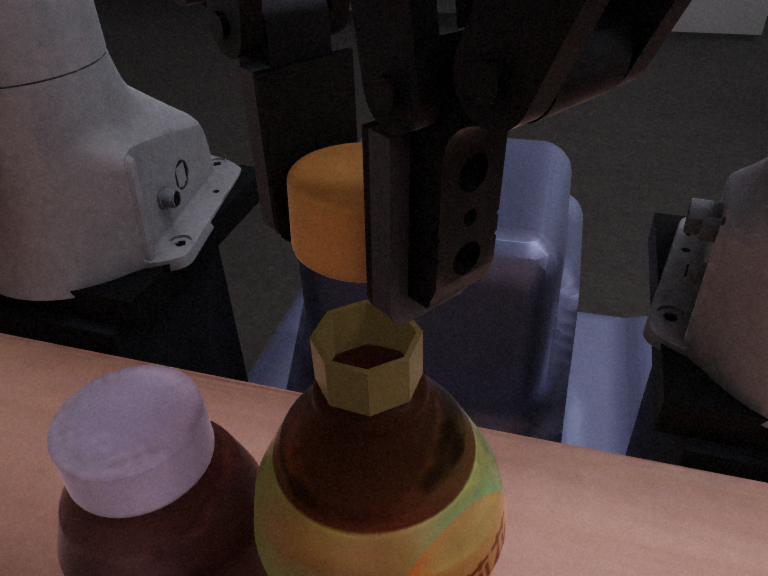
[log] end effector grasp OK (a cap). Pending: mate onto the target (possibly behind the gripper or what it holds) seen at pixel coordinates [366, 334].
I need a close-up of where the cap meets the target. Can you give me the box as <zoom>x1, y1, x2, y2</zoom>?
<zoom>210, 140, 520, 450</zoom>
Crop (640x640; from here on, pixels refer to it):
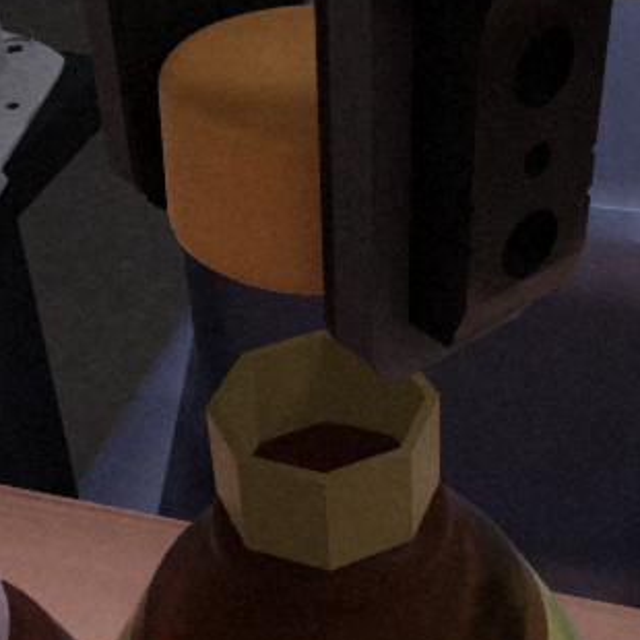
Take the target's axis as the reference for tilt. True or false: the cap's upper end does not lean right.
false
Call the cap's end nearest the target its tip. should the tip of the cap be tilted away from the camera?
yes
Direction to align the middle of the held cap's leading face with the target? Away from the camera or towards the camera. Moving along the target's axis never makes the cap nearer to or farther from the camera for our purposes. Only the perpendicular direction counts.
towards
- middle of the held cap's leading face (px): (324, 213)
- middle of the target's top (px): (322, 400)
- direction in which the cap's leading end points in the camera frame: [-0.01, 0.82, 0.57]
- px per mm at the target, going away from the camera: 6.0
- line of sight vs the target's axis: 49°
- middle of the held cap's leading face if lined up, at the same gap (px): (311, 222)
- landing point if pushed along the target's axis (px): (334, 391)
